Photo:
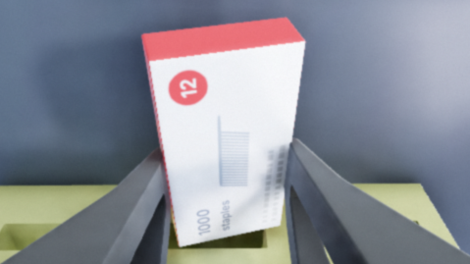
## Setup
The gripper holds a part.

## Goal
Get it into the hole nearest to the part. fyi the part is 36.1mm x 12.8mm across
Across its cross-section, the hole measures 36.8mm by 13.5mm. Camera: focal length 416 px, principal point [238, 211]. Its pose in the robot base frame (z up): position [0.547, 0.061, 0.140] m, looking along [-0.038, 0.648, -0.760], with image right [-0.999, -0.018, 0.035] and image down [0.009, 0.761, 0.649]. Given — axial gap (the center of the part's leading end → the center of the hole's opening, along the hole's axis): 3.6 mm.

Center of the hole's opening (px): [214, 234]
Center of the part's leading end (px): [226, 222]
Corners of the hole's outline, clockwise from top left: [163, 222], [264, 221], [267, 248], [159, 249]
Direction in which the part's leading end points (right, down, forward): [-0.01, 0.66, 0.75]
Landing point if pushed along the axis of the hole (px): [226, 230]
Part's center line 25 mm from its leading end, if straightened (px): [226, 163]
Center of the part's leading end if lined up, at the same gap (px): [214, 227]
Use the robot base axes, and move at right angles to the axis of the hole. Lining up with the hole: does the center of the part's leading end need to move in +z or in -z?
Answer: +z
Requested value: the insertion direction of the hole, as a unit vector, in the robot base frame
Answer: [0.00, 1.00, 0.00]
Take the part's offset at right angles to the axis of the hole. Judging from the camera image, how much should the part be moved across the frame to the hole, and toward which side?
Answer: 4.3 mm toward the left
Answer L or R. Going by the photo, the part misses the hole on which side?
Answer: R
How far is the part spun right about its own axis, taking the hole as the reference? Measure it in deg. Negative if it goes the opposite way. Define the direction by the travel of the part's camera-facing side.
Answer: 14
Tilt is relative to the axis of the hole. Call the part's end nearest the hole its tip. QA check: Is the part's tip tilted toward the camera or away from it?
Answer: The tip is tilted 8° away from the camera.
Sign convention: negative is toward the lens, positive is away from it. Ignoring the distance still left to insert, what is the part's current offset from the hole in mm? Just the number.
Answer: 2.3
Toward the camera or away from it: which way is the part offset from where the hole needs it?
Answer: Away
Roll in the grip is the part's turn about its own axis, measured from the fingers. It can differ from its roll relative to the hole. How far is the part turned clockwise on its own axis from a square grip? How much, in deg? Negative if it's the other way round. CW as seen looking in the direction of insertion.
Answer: -14
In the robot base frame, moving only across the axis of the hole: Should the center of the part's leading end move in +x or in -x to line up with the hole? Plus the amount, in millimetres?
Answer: +x, 4.3 mm
